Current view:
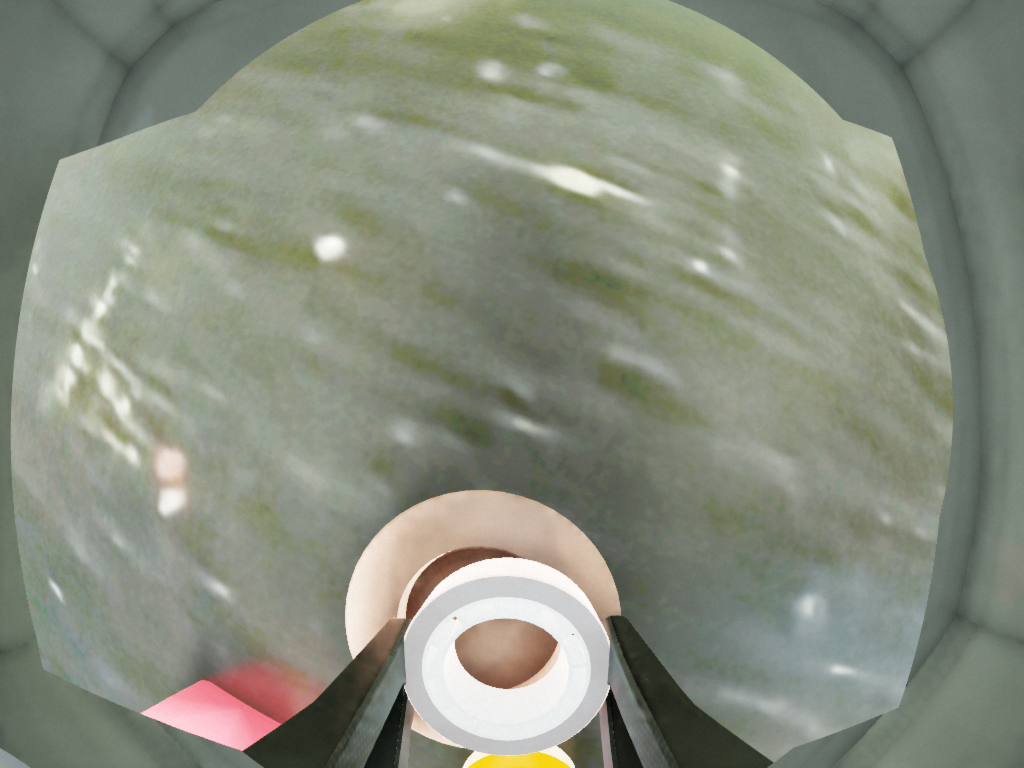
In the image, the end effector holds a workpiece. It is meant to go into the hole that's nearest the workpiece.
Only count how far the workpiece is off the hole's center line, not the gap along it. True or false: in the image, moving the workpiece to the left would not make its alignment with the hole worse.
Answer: True

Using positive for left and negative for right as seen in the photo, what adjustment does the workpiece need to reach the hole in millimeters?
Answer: +7.7 mm

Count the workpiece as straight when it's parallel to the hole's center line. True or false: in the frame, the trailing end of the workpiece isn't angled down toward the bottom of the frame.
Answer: False

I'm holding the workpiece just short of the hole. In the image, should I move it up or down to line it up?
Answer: up

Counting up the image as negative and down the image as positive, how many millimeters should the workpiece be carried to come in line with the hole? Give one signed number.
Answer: -0.7 mm

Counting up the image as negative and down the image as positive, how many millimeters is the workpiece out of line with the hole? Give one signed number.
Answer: +0.7 mm
